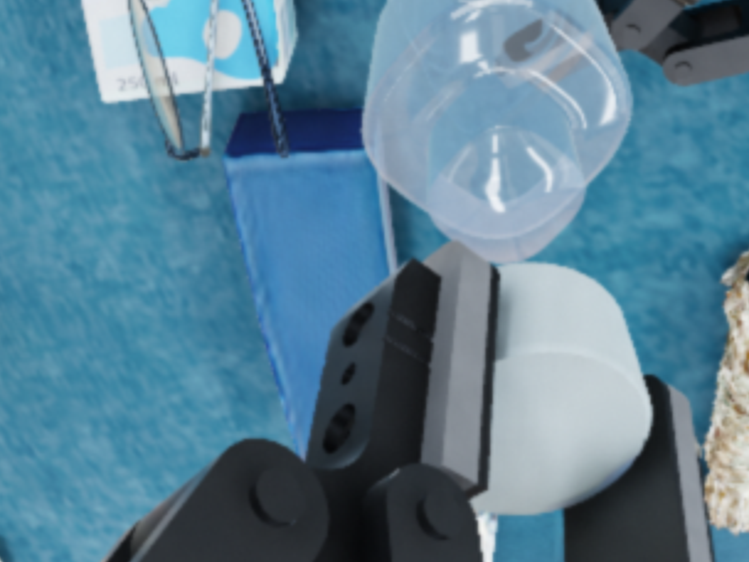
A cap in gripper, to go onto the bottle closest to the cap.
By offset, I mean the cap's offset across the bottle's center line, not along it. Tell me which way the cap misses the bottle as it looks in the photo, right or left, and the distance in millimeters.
Left, 1.8 millimeters
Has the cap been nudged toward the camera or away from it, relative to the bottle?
Away from it
